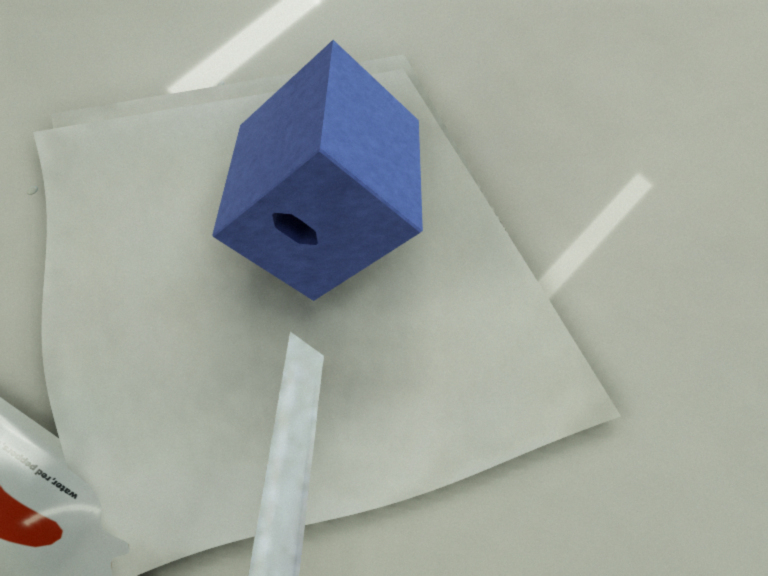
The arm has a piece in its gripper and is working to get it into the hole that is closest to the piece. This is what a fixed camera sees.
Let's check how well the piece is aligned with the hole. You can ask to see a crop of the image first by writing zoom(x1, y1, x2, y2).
zoom(70, 136, 510, 576)
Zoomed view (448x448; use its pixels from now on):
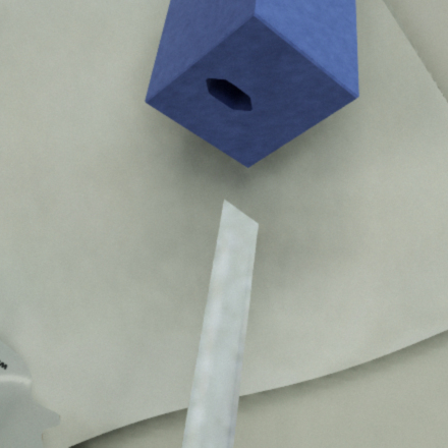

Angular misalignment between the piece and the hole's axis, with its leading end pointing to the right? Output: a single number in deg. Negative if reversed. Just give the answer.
2

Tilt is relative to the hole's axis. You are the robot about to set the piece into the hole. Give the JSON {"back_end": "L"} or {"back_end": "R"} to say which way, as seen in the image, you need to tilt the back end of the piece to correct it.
{"back_end": "R"}

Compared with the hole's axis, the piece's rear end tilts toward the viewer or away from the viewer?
Toward

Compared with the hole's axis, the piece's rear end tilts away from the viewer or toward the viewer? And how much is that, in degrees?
9 degrees toward

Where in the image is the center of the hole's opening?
[229, 95]

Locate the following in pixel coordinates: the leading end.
[241, 212]

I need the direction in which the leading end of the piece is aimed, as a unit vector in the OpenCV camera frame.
[0.01, -0.65, 0.76]

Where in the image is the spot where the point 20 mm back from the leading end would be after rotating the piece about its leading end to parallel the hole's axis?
[230, 310]

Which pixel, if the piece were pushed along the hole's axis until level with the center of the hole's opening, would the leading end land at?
[253, 96]

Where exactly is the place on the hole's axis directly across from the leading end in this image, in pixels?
[213, 210]
